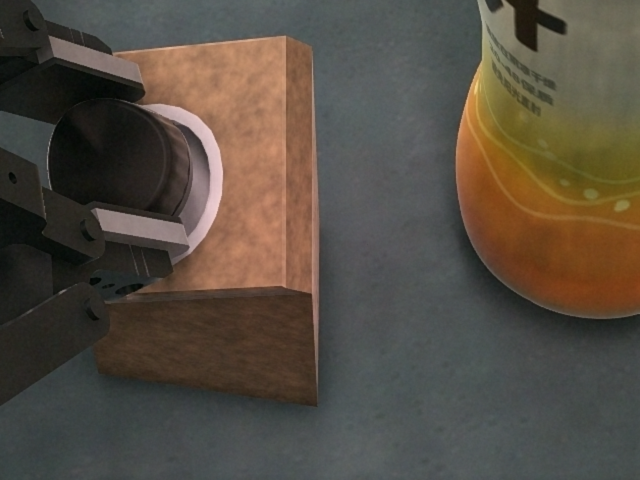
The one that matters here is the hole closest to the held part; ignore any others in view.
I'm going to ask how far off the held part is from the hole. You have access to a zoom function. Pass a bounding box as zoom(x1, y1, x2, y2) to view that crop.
zoom(0, 20, 320, 340)
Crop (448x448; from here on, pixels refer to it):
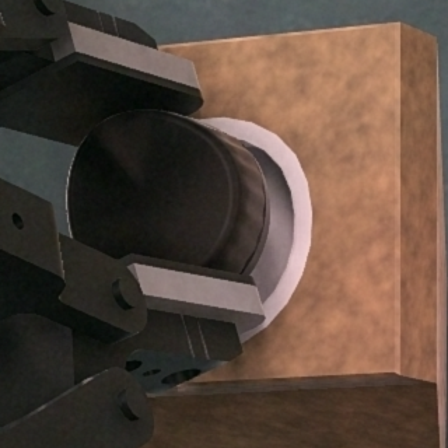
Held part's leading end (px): [180, 219]
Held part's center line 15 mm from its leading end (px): [150, 200]
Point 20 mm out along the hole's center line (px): [144, 215]
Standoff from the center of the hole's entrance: 6.1 mm
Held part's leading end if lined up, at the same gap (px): [187, 227]
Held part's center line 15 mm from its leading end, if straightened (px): [133, 206]
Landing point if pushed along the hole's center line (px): [199, 224]

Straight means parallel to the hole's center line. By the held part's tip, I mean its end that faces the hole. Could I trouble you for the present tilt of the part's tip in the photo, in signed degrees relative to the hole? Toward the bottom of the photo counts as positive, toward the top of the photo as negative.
+6.4°

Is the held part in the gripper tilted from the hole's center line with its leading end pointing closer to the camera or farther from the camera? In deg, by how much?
Farther, 9.2°

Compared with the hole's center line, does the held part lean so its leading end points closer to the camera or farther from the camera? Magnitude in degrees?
Farther, 9.2°

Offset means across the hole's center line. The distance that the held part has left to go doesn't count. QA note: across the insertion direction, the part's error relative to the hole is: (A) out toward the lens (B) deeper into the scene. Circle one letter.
B

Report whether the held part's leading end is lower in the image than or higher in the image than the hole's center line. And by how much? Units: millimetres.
Higher, 1.0 mm

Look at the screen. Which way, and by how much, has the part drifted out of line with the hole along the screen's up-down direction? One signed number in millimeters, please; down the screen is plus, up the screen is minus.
-1.0 mm
